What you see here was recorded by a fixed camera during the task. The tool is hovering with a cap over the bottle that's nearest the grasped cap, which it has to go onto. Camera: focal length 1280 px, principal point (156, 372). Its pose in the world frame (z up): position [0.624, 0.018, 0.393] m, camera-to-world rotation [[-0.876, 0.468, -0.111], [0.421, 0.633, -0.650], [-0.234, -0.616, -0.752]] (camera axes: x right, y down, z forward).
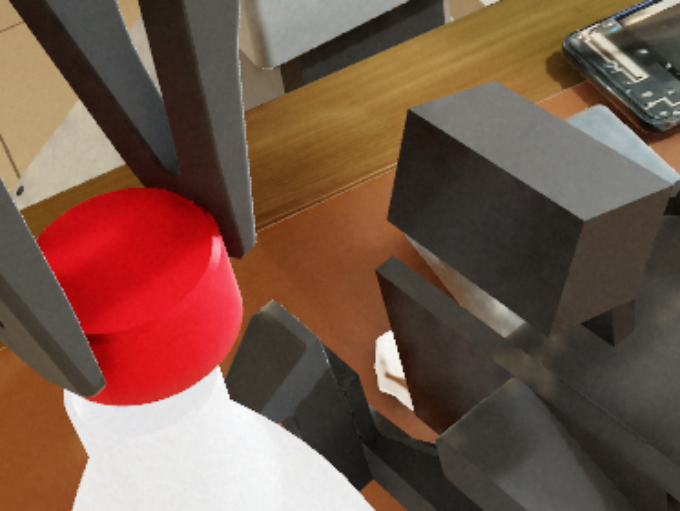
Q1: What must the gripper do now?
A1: Shift the cap 3.5 mm to the left and 4.1 mm toward the viewer. Then push it straight on.
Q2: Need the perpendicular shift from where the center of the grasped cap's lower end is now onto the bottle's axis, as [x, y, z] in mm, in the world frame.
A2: [4.1, 3.5, 0.0]
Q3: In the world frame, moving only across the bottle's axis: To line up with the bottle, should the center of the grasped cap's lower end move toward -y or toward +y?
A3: +y
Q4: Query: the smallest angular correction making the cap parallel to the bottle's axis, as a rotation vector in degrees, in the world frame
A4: [-1, -1, 0]
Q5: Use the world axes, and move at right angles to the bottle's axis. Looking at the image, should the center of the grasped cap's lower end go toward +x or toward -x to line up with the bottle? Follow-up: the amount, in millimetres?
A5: 4.1 mm +x
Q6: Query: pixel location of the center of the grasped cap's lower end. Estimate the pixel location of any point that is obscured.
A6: (143, 326)
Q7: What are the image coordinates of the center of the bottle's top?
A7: (139, 379)
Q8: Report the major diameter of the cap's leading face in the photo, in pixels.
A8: 203
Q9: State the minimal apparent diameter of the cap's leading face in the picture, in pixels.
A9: 146
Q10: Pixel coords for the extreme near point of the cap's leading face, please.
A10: (172, 398)
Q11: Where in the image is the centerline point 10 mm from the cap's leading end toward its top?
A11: (126, 282)
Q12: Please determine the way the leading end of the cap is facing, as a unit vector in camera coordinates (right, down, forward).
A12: [0.25, 0.62, 0.75]
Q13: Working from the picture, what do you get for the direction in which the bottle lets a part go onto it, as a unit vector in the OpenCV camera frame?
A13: [0.23, 0.62, 0.75]
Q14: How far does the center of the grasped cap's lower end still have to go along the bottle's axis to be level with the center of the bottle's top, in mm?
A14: 6.3 mm
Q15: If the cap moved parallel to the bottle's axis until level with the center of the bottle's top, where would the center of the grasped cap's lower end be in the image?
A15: (153, 352)
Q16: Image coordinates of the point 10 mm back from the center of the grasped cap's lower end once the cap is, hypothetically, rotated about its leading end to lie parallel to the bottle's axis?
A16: (127, 282)
